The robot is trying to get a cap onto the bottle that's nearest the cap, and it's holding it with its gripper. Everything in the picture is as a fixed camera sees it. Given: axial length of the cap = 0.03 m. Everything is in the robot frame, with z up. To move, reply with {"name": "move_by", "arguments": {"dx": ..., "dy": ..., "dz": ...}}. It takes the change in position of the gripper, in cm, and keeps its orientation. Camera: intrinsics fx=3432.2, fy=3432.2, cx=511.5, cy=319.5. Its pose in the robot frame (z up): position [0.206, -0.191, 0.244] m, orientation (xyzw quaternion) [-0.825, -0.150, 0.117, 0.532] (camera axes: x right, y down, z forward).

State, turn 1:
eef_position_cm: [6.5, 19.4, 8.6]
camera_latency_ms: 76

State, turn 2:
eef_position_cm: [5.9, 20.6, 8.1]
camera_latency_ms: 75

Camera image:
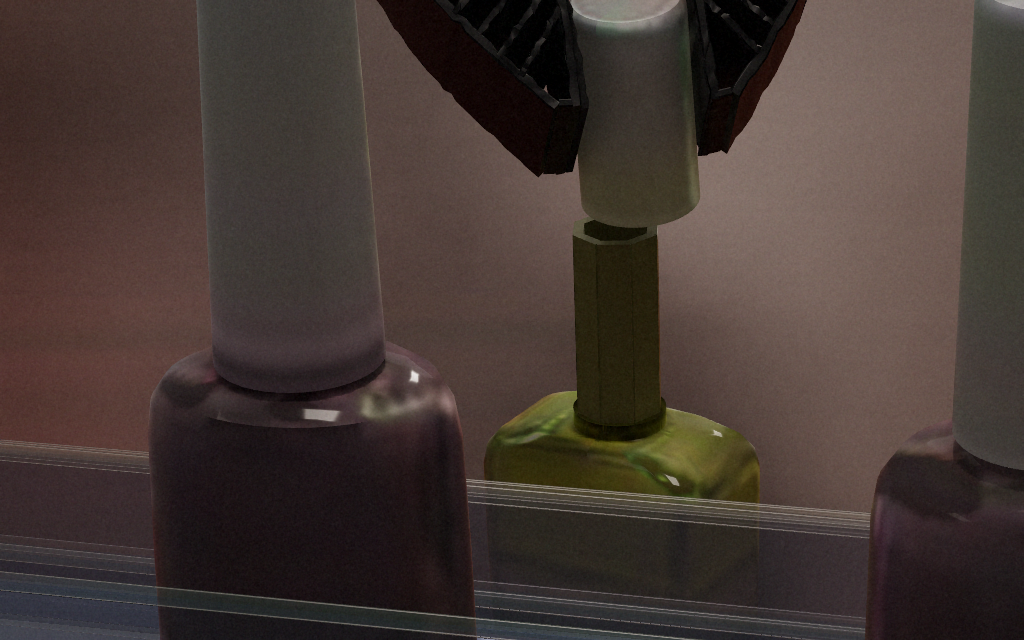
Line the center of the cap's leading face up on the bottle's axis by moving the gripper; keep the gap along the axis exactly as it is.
{"name": "move_by", "arguments": {"dx": -0.3, "dy": -0.2, "dz": 0.0}}
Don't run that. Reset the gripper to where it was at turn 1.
{"name": "move_by", "arguments": {"dx": 0.6, "dy": -1.2, "dz": 0.5}}
